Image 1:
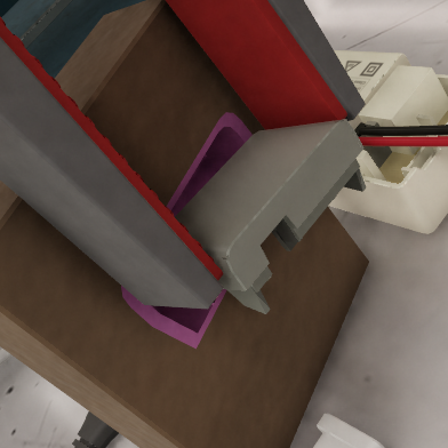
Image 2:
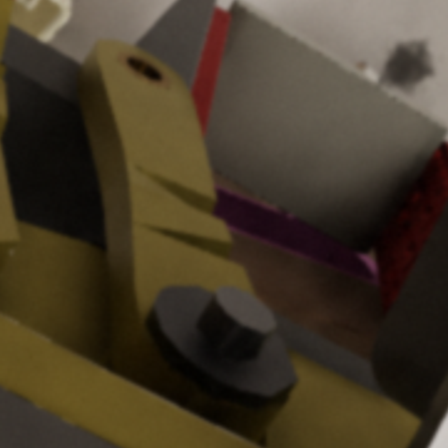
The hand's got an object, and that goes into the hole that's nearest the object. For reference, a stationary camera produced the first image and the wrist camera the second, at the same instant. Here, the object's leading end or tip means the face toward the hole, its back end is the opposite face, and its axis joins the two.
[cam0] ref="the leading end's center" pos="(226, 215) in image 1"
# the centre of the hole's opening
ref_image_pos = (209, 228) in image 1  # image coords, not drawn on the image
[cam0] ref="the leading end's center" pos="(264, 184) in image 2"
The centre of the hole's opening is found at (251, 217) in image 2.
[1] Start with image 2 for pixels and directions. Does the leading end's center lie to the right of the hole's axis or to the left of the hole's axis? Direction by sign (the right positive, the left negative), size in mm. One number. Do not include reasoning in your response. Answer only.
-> -0.3
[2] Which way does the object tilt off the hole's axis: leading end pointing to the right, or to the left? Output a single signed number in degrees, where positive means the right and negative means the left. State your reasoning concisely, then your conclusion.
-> Leading end at (264, 184)
20 mm back along its center line: (327, 83)
If it were straight, that would be at (315, 75)
The difference has a component of 13.8 px to the right
At about 6.14 px/mm, that's 13.8 / 6.14 = 2.2 mm
Its back end leans asin(2.2 / 20) = 6° that way, so its leading end points to the left
Answer: -6
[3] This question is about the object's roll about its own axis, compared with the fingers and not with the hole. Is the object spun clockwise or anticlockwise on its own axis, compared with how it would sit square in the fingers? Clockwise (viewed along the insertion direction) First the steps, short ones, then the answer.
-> Across its leading end, its midline runs from (160, 124) to (366, 243)
Square in the fingers, that would run from (159, 125) to (365, 241)
So it's rolled about 3° clockwise
Answer: clockwise
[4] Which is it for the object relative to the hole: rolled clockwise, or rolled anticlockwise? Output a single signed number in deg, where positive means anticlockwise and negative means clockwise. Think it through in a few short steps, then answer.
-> Across its leading end, its midline runs from (160, 124) to (366, 243)
Matched to the hole, that would run from (159, 129) to (363, 235)
So it's rolled about 10° clockwise
Answer: -10
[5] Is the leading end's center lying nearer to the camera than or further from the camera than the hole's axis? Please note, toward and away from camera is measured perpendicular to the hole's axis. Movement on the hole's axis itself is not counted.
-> nearer
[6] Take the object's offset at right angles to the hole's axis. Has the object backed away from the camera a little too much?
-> No
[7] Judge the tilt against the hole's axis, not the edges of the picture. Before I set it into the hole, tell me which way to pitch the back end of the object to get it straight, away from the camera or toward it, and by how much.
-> Away from the camera by 3°
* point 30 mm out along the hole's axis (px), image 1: (320, 226)
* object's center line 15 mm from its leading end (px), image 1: (274, 215)
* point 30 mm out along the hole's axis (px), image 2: (326, 57)
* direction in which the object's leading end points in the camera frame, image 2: [-0.52, 0.83, 0.20]
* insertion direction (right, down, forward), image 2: [-0.42, 0.89, 0.15]
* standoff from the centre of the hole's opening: 6.7 mm
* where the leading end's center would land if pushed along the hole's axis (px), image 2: (247, 220)
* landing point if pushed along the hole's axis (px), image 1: (204, 216)
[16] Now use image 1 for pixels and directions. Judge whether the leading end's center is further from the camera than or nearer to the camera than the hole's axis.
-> nearer
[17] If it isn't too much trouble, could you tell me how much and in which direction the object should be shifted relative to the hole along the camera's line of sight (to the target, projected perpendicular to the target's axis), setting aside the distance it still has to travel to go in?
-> 1.4 mm away from the camera
